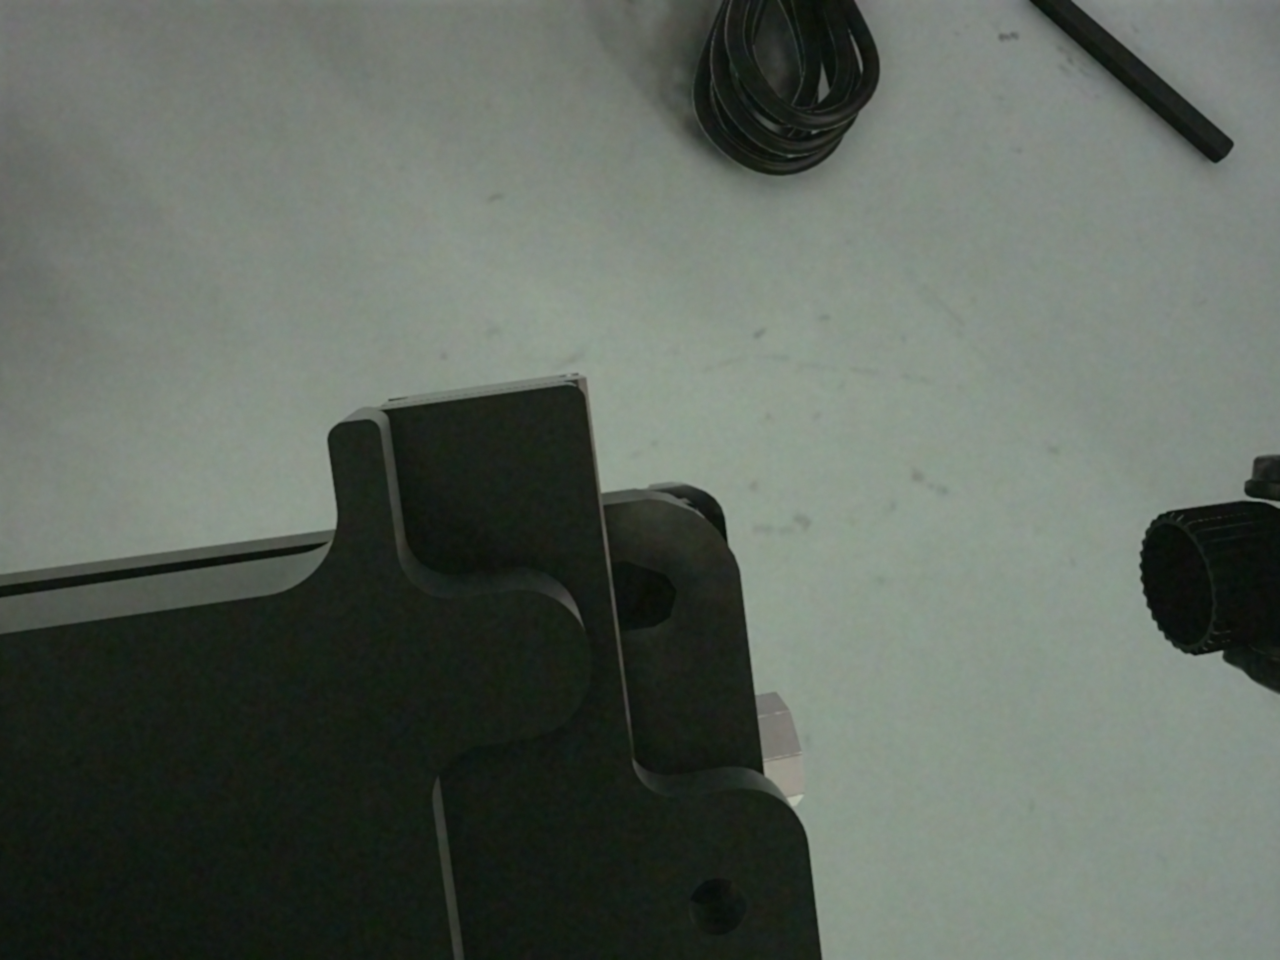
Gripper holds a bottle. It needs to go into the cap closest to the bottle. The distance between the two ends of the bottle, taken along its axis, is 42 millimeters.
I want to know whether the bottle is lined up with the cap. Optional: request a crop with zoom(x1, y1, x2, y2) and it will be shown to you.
zoom(550, 290, 1220, 960)
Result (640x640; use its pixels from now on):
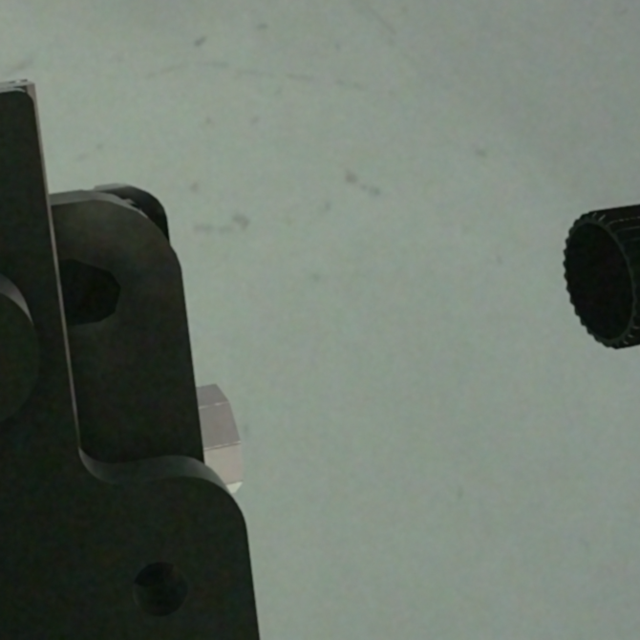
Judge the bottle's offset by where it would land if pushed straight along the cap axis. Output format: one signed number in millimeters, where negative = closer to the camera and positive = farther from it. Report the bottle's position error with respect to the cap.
4.3
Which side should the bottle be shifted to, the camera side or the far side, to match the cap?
The camera side, 4.3 mm.
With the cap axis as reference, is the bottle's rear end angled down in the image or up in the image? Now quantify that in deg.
0°
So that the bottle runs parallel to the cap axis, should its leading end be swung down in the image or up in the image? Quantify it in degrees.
0°
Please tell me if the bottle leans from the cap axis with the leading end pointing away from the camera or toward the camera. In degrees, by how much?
0°
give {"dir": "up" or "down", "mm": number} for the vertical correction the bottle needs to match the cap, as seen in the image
{"dir": "up", "mm": 9.3}
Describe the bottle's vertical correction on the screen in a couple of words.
Move it up
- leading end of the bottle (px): [225, 437]
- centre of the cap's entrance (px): [598, 281]
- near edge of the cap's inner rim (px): [629, 273]
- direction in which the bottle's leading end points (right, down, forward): [0.97, -0.16, 0.19]
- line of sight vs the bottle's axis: 75°
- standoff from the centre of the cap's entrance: 45.4 mm
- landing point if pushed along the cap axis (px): [598, 365]
